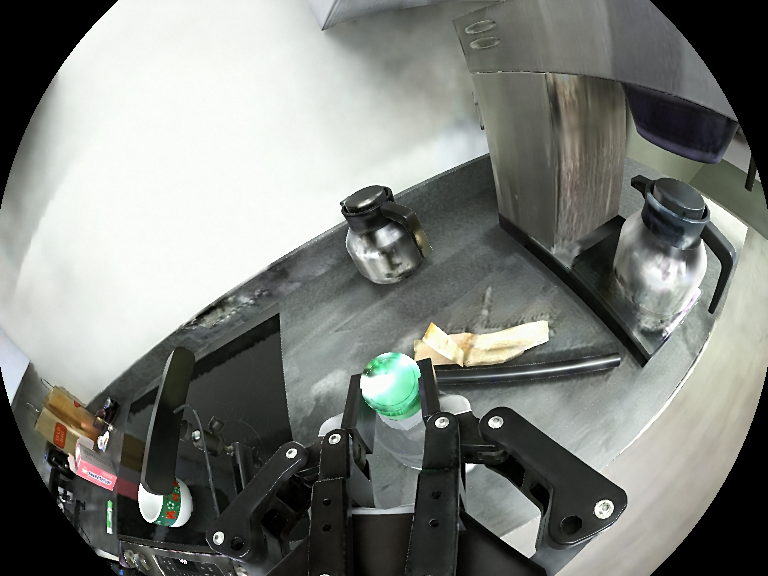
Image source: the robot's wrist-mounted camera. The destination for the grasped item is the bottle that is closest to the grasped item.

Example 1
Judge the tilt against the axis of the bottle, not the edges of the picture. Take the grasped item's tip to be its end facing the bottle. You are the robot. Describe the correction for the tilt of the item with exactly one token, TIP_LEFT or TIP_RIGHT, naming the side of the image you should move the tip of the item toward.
TIP_RIGHT

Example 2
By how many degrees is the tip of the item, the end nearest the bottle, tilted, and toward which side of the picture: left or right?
3.9° to the left

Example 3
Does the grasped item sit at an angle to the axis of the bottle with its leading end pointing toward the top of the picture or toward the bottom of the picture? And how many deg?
up, 7.3 deg

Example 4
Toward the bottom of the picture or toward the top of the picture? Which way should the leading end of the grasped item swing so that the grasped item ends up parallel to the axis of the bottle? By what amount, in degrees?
down, 7.3 deg

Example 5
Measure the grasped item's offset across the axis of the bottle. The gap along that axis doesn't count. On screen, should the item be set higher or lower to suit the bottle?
lower

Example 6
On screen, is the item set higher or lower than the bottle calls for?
higher

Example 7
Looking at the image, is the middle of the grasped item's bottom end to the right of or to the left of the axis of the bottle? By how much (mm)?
right, 4.4 mm

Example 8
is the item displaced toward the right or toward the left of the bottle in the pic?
toward the right

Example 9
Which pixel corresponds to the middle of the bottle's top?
[395, 402]

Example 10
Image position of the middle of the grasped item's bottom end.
[399, 391]

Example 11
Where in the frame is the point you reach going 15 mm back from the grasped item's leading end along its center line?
[391, 384]

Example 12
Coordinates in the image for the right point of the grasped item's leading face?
[427, 387]

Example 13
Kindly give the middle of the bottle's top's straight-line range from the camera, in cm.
15.3 cm

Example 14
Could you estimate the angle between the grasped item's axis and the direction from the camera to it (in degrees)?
20.3 deg

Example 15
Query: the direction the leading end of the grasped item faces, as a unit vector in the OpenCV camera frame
[0.28, 0.58, 0.76]

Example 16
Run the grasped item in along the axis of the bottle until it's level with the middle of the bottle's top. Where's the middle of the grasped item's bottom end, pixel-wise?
[403, 397]

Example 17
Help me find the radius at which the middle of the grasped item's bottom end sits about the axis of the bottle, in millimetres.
5.1 mm
